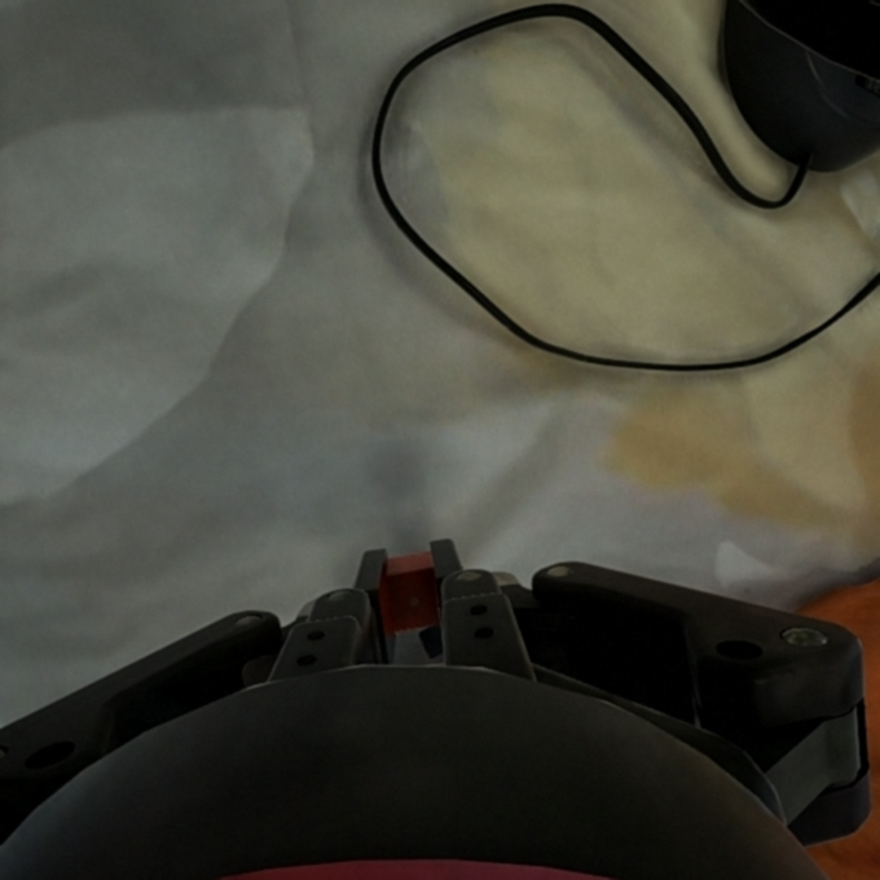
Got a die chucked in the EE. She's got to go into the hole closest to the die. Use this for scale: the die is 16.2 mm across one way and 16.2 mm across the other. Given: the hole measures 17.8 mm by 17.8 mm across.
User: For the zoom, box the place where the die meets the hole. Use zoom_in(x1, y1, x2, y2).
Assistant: zoom_in(330, 540, 510, 720)
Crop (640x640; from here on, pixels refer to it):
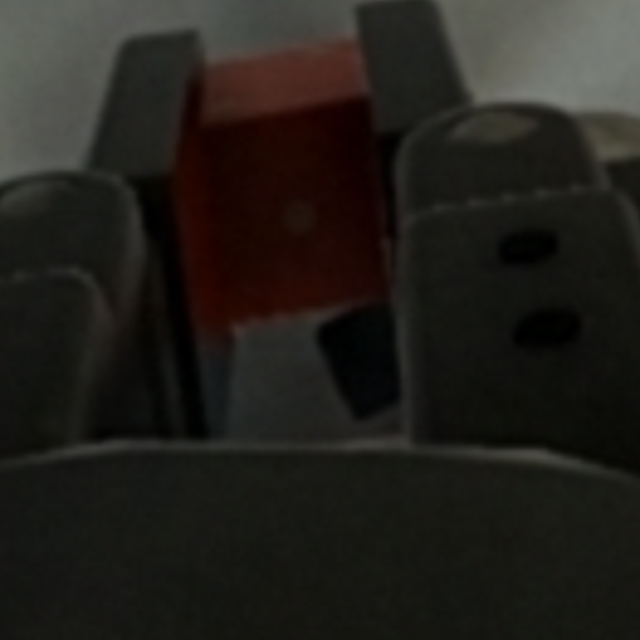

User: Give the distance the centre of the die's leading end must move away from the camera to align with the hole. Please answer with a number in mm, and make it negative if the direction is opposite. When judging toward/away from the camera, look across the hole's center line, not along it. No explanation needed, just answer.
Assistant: +1.8

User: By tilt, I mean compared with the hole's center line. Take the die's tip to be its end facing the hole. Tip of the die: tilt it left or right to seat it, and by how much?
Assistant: Right by 15°

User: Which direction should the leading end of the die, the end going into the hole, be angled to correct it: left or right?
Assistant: right

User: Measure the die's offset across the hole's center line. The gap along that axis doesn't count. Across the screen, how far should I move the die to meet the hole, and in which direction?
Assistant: 7.3 mm to the right

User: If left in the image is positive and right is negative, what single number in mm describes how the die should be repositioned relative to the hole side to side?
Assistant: -7.3 mm

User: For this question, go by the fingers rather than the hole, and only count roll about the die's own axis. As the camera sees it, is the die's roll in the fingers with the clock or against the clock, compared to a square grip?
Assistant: against the clock

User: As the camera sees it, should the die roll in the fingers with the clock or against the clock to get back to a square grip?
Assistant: with the clock

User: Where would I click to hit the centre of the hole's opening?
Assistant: (430, 324)

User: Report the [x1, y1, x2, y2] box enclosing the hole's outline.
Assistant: [310, 231, 561, 427]

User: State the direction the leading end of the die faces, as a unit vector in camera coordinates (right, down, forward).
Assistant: [0.15, 0.98, 0.14]

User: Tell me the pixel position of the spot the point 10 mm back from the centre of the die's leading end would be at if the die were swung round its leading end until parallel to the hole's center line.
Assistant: (255, 167)

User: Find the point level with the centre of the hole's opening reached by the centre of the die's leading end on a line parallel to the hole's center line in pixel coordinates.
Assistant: (352, 375)

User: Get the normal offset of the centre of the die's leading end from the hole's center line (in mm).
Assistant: 7.5 mm
